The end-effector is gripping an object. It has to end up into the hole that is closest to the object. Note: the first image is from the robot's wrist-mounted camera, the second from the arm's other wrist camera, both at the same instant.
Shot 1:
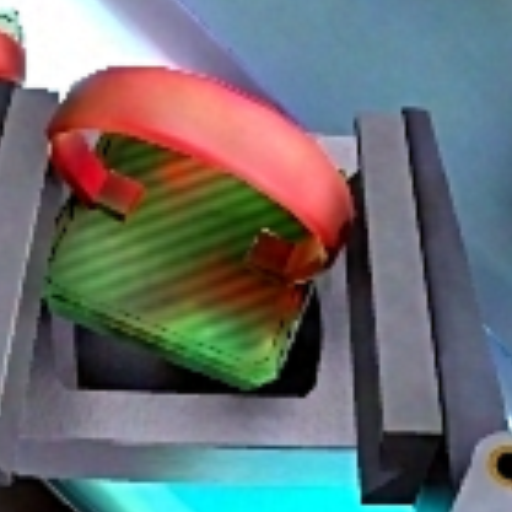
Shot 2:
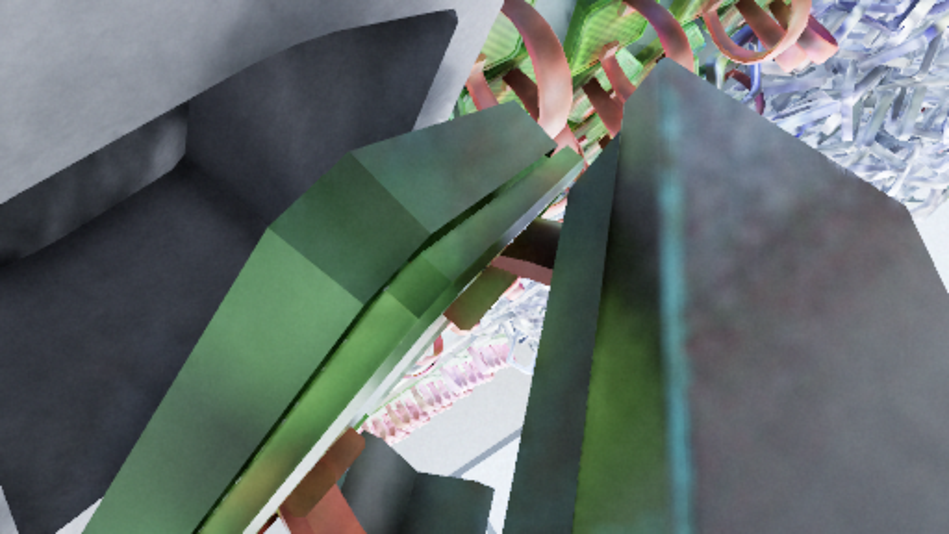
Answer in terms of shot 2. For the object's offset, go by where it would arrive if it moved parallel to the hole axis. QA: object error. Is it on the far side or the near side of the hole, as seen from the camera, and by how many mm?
Far side, 2 mm

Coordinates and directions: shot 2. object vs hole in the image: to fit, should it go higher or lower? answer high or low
low

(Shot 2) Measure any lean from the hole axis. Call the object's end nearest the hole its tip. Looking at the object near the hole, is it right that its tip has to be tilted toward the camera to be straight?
No
